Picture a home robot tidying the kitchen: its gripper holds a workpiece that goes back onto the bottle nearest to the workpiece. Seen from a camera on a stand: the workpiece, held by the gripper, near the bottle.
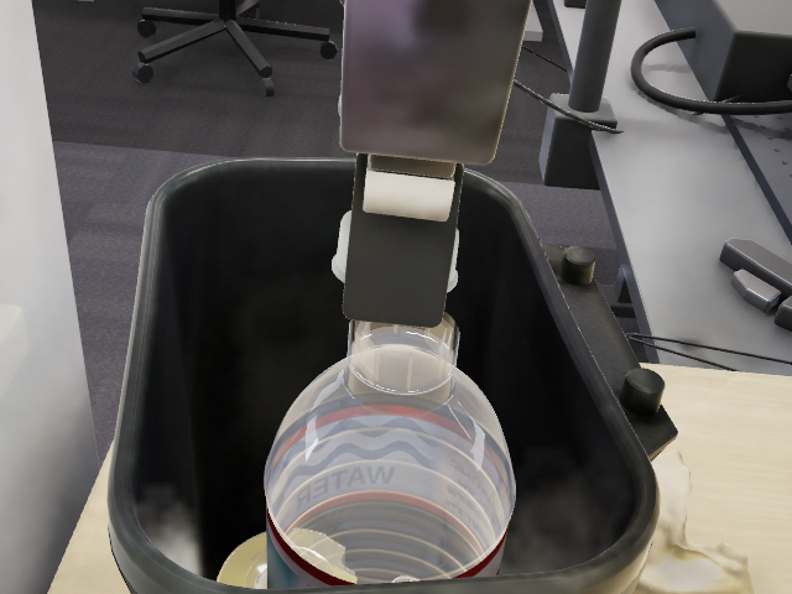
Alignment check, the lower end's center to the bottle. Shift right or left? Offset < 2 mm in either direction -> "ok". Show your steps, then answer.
Lower end at [394, 273], bottle at [404, 329]
Gap along the axis ≈ 8.3 mm
Pushed straight on, it lands at [392, 302]
Its miss has a component of 14.8 px left
Scale that way ≈ 4.33 px/mm
Offset = 14.8 / 4.33 = 3.4 mm
So: right
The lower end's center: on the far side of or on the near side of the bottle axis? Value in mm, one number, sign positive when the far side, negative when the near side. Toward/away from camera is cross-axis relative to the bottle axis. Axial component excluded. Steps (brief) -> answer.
Lower end at [394, 273], bottle at [404, 329]
Gap along the axis ≈ 8.3 mm
Pushed straight on, it lands at [392, 302]
Its miss has a component of 25.7 px to the far side
Scale that way ≈ 2.56 px/mm
Offset = 25.7 / 2.56 = 10.0 mm
So: 10.0
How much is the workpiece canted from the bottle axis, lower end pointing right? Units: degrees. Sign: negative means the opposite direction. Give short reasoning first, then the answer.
Lower end at [394, 273]
10 mm back along its center line: [399, 232]
If it were straight, that would be at [397, 236]
The difference has a component of 1.8 px right
At about 4.44 px/mm, that's 1.8 / 4.44 = 0.4 mm
Its rear end leans asin(0.4 / 10) = 2° that way, so its lower end points left
So: -2
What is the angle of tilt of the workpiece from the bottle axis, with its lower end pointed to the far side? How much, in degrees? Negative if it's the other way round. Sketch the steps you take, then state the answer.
If it were straight, the workpiece would be seen about 56° from end-on
It's seen about 68° from end-on
Its rear end leans 68 - 56 = 12° to the far side, so its lower end points to the near side
So: -12
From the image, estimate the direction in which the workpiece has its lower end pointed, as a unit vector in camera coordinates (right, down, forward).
[-0.12, 0.91, 0.40]
